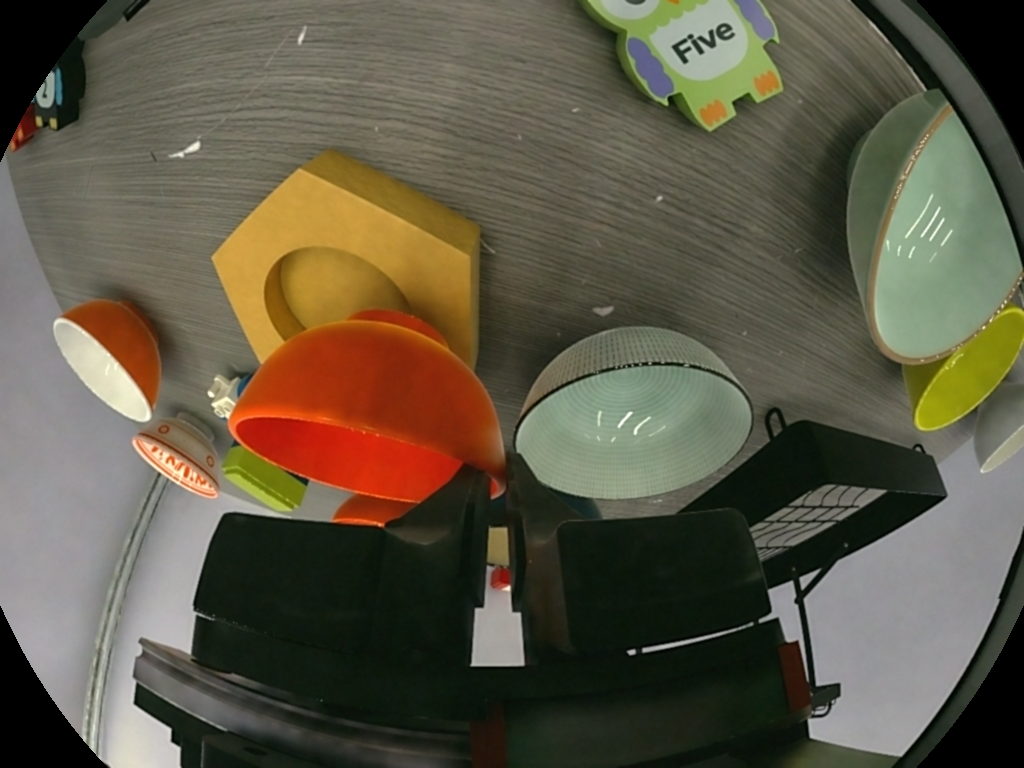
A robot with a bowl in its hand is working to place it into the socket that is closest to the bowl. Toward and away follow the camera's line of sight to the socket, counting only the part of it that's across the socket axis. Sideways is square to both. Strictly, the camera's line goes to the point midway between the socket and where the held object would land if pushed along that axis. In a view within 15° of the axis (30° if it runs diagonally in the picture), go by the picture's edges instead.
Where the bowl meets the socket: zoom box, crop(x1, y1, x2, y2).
crop(180, 80, 600, 500)
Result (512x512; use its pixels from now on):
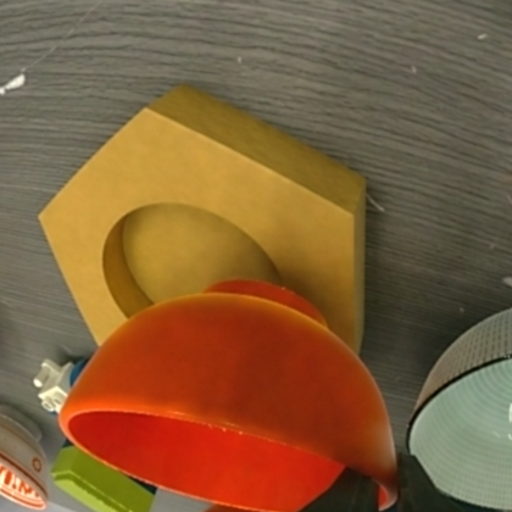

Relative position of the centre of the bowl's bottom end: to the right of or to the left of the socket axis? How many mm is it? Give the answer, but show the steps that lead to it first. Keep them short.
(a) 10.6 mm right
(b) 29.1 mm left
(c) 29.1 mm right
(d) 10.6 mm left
Leading end at (260, 321), socket at (190, 293)
Gap along the axis ≈ 5.4 mm
Pushed straight in, it lands at (264, 311)
Its miss has a component of 74.7 px right
Scale that way ≈ 2.57 px/mm
Offset = 74.7 / 2.57 = 29.1 mm
Final answer: c

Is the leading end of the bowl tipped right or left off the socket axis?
Left

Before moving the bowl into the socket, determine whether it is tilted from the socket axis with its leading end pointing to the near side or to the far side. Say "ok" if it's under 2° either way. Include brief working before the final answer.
If it were straight, the bowl would be seen about 48° from end-on
It's seen about 59° from end-on
Its rear end leans 59 - 48 = 11° to the far side, so its leading end points to the near side
Final answer: Near side

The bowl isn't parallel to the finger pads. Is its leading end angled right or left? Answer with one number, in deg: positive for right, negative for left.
5

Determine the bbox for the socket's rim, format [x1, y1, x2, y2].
[102, 202, 288, 363]

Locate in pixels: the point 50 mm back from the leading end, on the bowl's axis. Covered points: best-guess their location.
(229, 450)

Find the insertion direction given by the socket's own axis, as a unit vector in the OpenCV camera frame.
[0.08, -0.75, 0.65]

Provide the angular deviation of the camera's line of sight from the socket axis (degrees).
48°

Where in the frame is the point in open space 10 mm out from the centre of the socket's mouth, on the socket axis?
(180, 311)

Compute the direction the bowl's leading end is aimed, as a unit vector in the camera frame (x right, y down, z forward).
[0.07, -0.88, 0.47]

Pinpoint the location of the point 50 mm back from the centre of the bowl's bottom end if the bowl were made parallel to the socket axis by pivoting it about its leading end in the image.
(217, 434)
